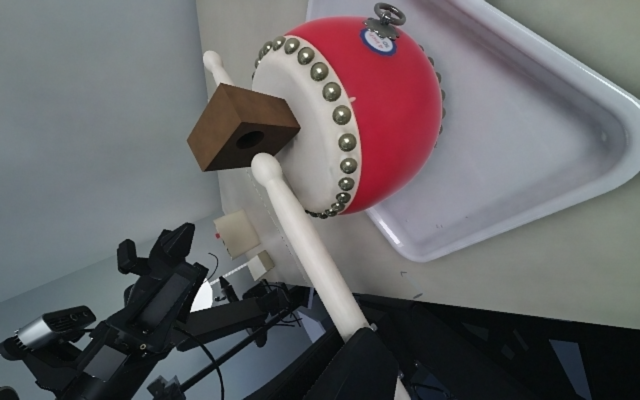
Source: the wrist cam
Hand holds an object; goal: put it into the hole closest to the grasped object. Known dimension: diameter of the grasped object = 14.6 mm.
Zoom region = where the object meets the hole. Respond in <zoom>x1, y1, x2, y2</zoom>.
<zoom>200, 120, 330, 250</zoom>
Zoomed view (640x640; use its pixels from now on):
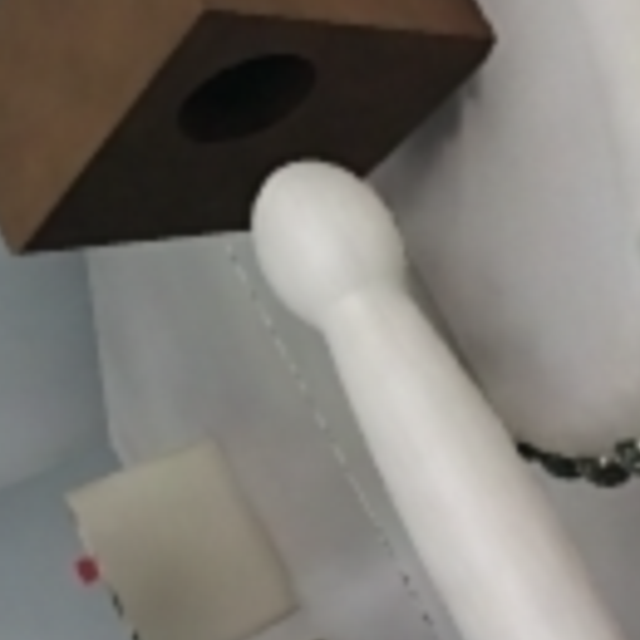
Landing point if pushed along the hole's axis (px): (259, 119)
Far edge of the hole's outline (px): (264, 129)
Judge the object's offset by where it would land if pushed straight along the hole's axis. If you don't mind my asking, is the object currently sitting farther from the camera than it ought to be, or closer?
farther
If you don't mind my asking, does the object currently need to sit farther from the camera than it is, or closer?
closer
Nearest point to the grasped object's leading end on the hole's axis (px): (277, 153)
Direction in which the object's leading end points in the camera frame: [-0.49, -0.86, 0.11]
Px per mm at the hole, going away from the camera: 4.6
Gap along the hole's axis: 6.5 mm
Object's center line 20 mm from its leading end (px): (375, 330)
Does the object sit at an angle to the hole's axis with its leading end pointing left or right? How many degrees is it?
0.5° left
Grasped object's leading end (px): (286, 170)
